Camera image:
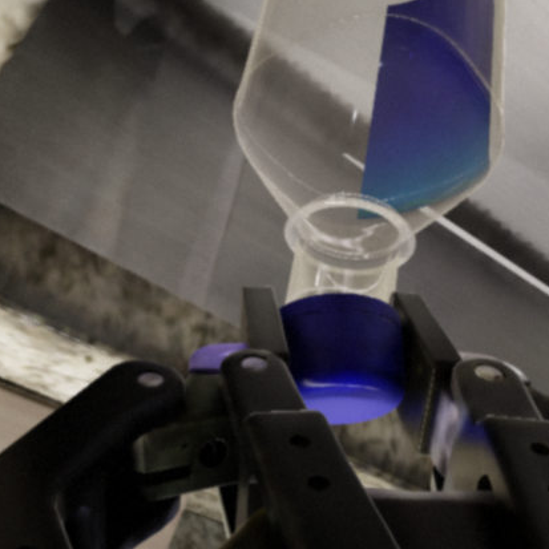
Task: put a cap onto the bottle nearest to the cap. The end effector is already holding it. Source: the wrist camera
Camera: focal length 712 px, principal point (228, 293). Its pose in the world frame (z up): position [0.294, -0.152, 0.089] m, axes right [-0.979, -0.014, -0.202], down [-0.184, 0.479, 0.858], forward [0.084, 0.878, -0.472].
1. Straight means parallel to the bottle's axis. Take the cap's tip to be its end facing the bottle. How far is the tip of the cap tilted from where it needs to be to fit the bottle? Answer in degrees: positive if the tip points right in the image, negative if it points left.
-11°
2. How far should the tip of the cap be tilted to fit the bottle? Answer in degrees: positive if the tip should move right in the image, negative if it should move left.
+11°
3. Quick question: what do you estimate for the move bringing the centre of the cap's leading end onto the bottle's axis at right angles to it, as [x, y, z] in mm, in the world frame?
[-1.0, 3.3, 0.0]
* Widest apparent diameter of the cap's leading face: 132 px
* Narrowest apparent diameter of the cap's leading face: 59 px
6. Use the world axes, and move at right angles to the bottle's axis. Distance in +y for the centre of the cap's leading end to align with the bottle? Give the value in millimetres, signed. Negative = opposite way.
+3.3
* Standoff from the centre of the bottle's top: 4.9 mm
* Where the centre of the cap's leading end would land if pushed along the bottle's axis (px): (335, 305)
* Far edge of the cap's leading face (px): (329, 351)
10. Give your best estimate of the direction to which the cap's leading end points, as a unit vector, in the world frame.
[0.19, 0.01, -0.98]
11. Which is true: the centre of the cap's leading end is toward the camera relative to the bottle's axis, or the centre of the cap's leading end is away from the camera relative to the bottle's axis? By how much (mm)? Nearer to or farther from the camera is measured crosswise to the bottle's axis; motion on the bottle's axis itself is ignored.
Toward, 3.3 mm
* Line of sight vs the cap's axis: 63 degrees
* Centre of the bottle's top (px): (337, 312)
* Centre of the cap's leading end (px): (333, 324)
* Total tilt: 11 degrees
